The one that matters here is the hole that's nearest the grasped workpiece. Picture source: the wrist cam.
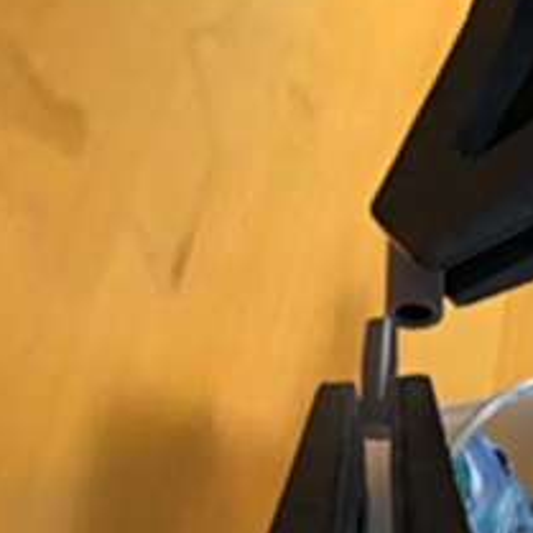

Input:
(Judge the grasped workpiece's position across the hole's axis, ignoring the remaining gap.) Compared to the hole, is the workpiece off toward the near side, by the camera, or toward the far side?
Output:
Toward the near side, 2.3 mm.
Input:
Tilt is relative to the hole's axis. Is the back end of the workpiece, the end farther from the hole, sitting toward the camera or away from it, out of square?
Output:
Away from it
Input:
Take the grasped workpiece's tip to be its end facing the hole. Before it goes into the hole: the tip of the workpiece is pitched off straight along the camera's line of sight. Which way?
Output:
Toward the lens
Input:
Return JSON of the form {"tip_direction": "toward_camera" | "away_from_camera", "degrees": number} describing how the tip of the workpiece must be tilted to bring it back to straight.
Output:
{"tip_direction": "away_from_camera", "degrees": 4.0}
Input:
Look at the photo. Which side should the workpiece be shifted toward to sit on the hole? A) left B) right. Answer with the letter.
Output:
B
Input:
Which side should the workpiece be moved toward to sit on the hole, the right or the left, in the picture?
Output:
right
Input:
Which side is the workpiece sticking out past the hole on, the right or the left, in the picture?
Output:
left
